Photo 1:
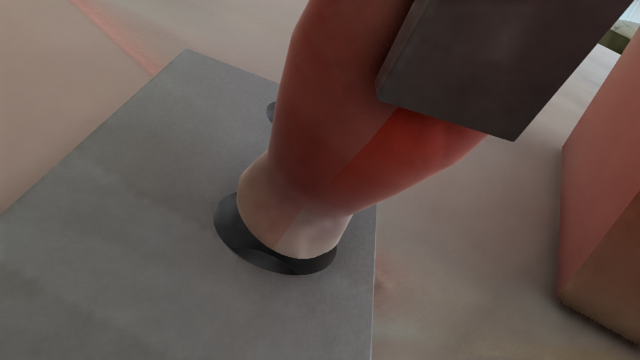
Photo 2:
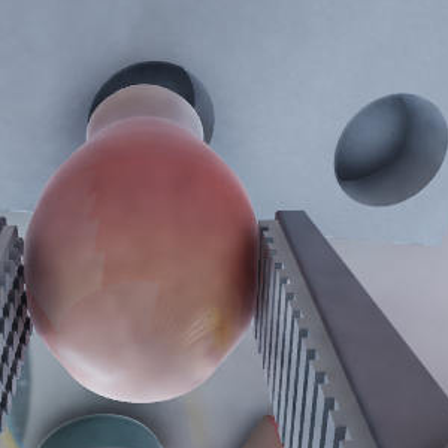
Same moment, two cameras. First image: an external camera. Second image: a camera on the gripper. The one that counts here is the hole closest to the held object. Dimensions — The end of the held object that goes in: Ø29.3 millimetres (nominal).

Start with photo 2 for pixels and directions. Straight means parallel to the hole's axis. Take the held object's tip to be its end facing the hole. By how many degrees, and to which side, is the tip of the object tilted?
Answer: 9.8° to the right
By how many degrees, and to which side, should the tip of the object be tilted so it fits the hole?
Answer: 9.8° to the left
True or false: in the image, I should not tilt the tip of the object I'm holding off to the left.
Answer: False
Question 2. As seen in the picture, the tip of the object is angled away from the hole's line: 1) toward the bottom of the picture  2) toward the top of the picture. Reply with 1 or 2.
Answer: 2
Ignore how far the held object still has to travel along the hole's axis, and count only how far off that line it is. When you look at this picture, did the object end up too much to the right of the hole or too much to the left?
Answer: left
